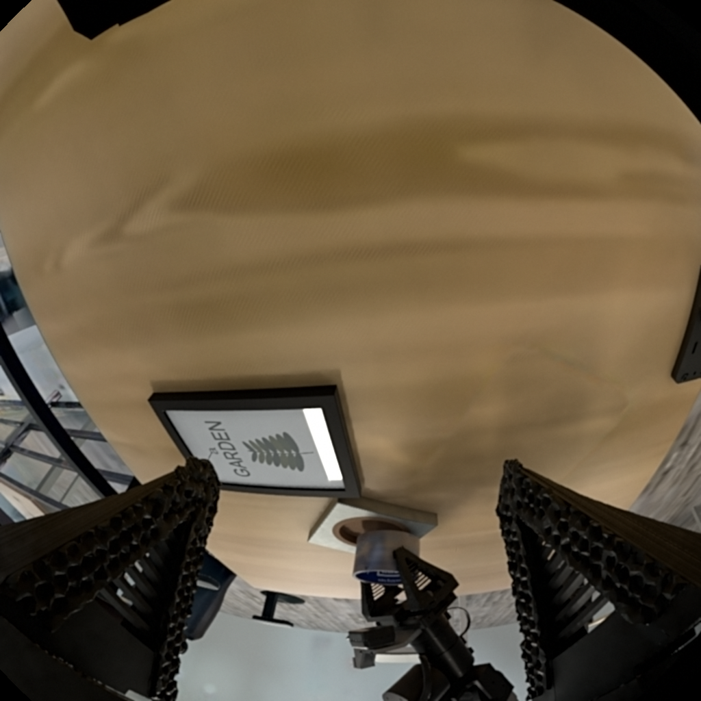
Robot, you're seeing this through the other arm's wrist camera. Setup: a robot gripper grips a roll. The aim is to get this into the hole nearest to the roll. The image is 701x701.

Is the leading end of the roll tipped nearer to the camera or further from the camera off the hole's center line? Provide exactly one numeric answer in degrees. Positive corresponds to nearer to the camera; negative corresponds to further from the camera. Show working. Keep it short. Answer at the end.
If it were straight, the roll would be seen about 66° from end-on
It's seen about 70° from end-on
Its tail end leans 70 - 66 = 4° further from the camera, so its leading end points nearer to the camera
Answer: +4
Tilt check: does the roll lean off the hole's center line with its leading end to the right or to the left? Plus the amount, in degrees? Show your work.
Leading end at (388, 541)
50 mm back along its center line: (385, 576)
If it were straight, that would be at (387, 575)
The difference has a component of 1.5 px to the left
At about 0.8 px/mm, that's 1.5 / 0.8 = 1.9 mm
Its tail end leans asin(1.9 / 50) = 2° that way, so its leading end points to the right
Answer: Right, 2°
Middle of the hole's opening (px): (371, 534)
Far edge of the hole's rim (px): (371, 546)
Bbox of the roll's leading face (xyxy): [357, 530, 420, 551]
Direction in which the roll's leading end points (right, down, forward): [0.13, -0.59, 0.79]
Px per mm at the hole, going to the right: 0.8
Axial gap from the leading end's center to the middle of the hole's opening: 4.5 mm
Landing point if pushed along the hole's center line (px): (388, 538)
